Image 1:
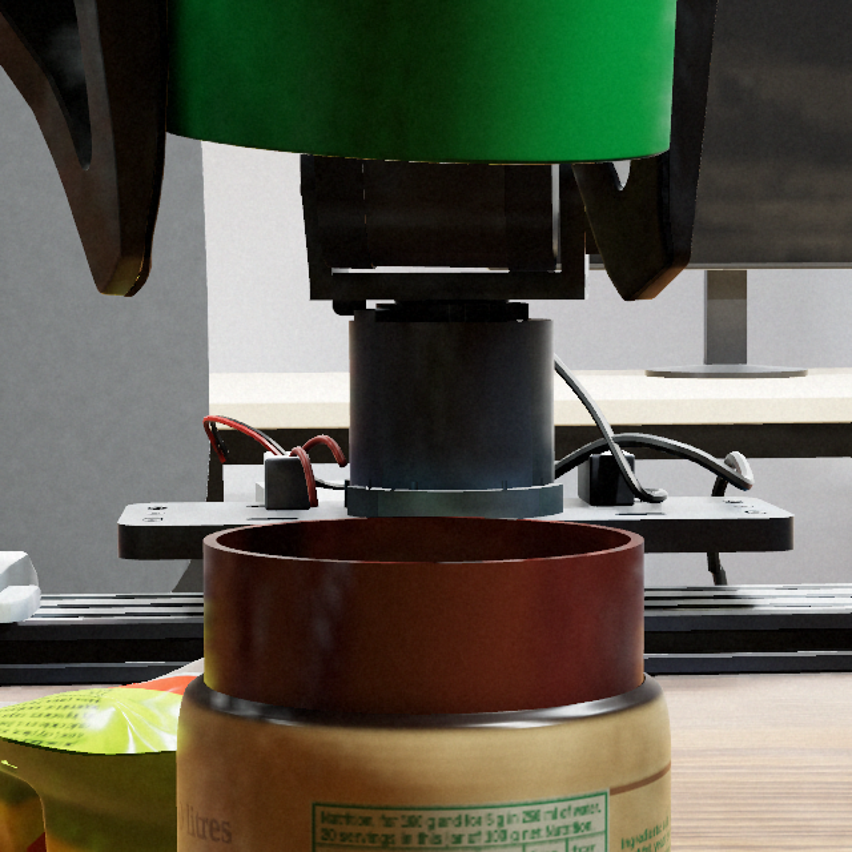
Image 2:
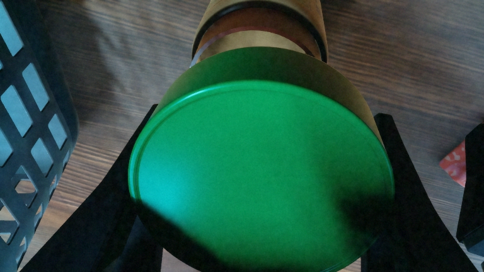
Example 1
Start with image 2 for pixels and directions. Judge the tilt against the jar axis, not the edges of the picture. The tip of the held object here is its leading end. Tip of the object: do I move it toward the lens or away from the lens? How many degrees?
Toward the lens, 9°
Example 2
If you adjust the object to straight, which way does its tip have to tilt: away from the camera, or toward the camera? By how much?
Toward the camera, 9 degrees
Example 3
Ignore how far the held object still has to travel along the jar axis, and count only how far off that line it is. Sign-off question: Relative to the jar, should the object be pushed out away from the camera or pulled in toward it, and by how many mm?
Out away from the camera, 13.4 mm
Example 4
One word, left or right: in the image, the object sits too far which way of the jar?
right
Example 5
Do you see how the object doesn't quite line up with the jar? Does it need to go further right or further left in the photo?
It needs to go further left.
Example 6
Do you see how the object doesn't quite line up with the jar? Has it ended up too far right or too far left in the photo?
It's ended up too far right.
